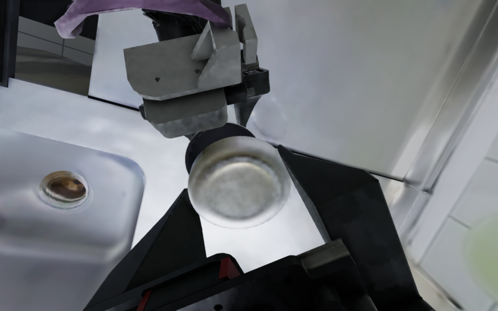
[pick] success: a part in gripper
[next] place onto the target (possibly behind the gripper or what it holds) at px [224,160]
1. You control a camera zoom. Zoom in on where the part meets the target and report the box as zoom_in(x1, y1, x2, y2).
zoom_in(150, 50, 350, 250)
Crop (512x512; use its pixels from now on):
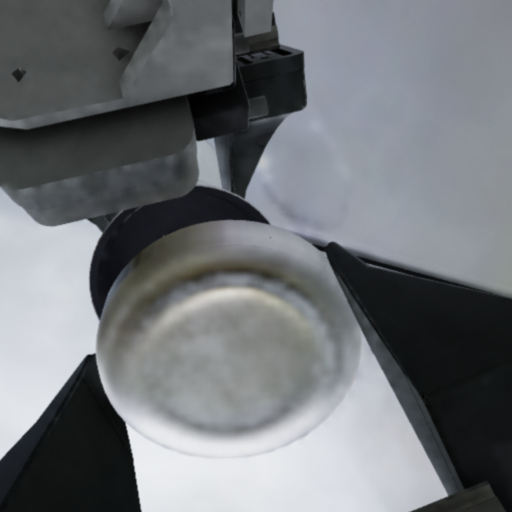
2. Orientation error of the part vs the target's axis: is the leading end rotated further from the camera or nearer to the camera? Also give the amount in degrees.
Nearer, 8°
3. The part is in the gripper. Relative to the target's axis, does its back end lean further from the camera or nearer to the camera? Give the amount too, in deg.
Further, 8°
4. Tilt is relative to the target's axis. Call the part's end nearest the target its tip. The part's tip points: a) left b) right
b
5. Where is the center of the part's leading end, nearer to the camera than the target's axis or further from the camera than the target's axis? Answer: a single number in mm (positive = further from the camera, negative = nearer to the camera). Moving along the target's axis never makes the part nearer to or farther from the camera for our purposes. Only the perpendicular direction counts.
+2.9
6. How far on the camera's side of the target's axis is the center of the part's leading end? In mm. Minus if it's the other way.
-2.9
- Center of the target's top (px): (191, 283)
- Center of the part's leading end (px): (229, 335)
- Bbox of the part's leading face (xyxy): [101, 220, 353, 431]
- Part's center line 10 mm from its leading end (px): (231, 359)
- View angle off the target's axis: 20°
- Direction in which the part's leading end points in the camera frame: [-0.09, -0.47, 0.88]
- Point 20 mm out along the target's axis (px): (196, 306)
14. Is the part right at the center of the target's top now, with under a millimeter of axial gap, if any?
No
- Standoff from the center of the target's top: 37.7 mm
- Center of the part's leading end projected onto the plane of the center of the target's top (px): (213, 286)
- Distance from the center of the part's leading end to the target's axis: 7.1 mm
